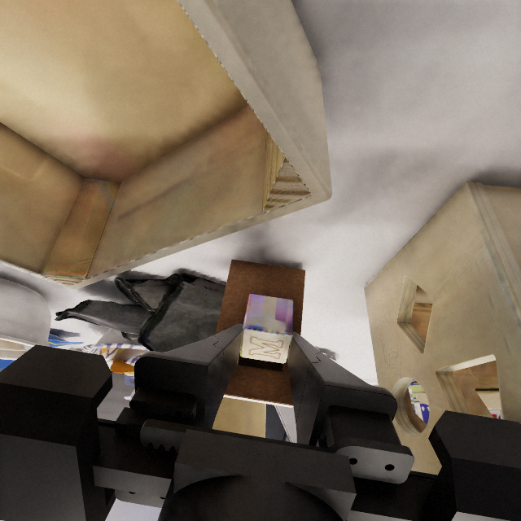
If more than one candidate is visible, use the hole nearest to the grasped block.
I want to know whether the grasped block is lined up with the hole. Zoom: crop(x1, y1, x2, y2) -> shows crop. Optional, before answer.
crop(180, 280, 300, 400)
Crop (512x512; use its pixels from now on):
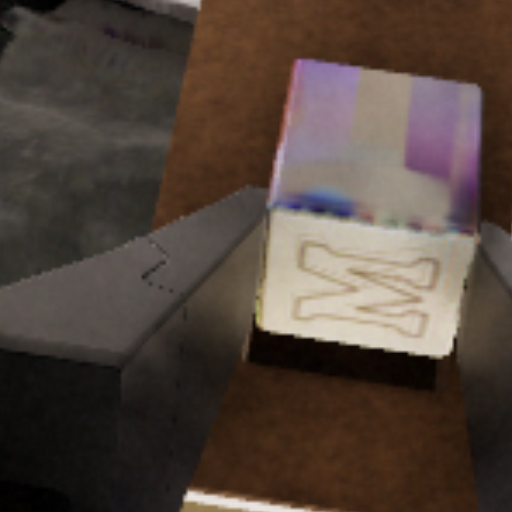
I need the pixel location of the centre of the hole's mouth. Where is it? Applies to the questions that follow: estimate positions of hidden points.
(356, 274)
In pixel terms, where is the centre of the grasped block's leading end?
(360, 264)
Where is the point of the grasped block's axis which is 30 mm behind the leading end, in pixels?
(383, 141)
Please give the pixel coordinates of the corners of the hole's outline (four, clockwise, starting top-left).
(274, 164), (464, 193), (445, 394), (240, 361)
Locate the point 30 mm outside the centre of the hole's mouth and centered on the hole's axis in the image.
(368, 226)
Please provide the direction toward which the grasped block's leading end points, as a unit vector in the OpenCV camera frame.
[-0.10, 0.77, 0.63]
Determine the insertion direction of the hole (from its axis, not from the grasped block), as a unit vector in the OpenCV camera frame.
[-0.05, 0.48, 0.87]
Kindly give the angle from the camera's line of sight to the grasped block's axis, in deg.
36 degrees
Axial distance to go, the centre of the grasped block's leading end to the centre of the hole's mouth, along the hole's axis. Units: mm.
Hard to tell when looking along the axis: roughly 0 to 10 mm. A look from the side would help.
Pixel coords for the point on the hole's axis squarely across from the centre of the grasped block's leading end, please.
(359, 264)
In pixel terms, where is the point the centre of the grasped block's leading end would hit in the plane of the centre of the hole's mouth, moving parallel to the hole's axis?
(357, 275)
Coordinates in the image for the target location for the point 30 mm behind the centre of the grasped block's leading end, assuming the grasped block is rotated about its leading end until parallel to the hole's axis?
(373, 213)
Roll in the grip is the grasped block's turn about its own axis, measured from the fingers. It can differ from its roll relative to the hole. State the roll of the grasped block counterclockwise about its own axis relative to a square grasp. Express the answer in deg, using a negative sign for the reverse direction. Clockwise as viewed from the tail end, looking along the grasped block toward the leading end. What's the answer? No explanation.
1
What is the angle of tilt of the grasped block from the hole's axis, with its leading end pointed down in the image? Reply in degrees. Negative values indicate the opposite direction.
22
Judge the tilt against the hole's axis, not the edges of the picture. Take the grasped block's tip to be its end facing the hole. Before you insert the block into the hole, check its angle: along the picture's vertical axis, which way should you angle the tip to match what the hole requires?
Up
